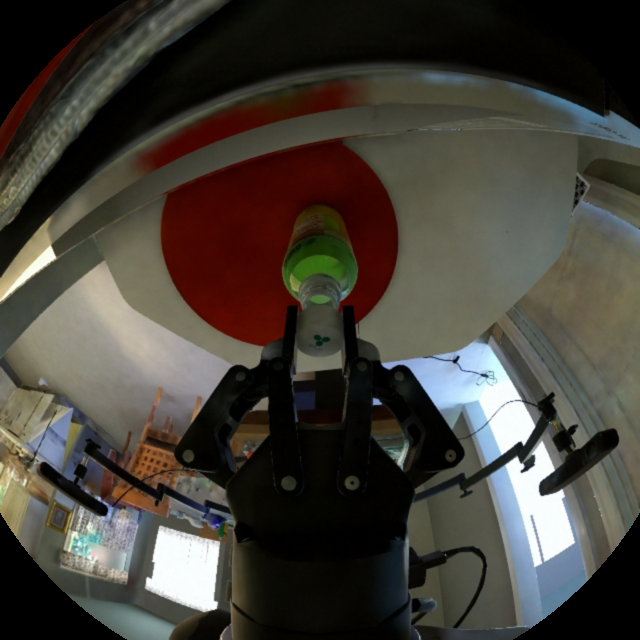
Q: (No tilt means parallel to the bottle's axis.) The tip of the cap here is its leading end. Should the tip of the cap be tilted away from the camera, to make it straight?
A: Yes
